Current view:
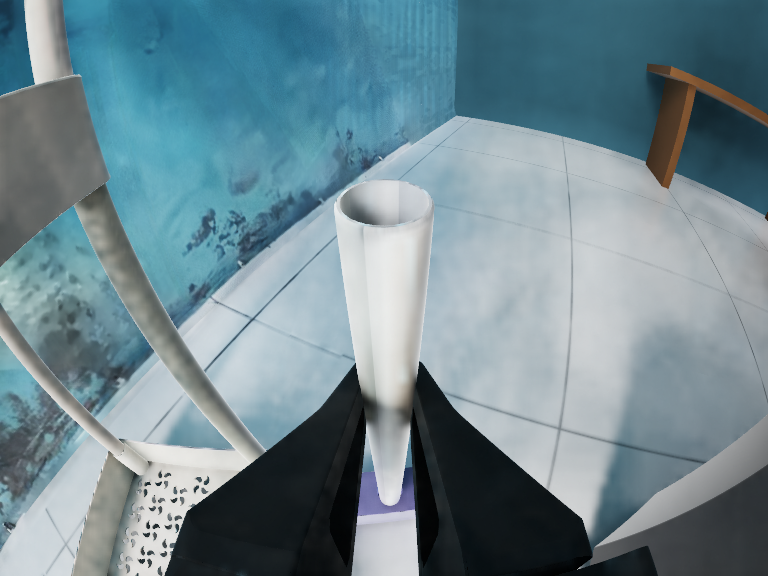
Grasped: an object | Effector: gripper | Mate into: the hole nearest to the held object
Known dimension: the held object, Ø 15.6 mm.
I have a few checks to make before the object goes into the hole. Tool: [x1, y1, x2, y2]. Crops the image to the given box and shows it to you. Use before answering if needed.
[330, 450, 430, 550]
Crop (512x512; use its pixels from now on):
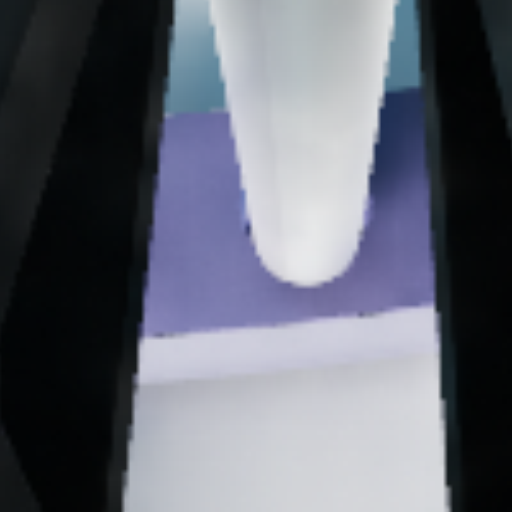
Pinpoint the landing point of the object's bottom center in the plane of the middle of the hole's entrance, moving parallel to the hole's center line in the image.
[306, 237]
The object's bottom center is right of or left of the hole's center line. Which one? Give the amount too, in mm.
0.2 mm right
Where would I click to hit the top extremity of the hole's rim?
[304, 145]
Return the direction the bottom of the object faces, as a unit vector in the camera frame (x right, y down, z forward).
[0.02, 0.70, 0.71]
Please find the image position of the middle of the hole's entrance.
[305, 204]
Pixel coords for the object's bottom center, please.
[306, 236]
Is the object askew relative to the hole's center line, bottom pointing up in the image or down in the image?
up
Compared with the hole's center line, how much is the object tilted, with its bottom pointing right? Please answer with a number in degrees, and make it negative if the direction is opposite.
0
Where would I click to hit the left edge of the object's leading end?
[254, 236]
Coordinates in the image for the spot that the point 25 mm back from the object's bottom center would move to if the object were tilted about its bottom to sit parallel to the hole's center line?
[305, 196]
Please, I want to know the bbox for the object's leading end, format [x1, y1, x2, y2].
[254, 188, 358, 284]
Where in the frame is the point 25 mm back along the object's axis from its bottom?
[306, 208]
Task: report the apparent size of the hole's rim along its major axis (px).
131
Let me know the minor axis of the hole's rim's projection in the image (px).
119
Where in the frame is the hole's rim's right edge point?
[371, 203]
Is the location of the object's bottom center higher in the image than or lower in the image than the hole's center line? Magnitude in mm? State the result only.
5.4 mm lower
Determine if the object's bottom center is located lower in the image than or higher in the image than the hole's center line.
lower
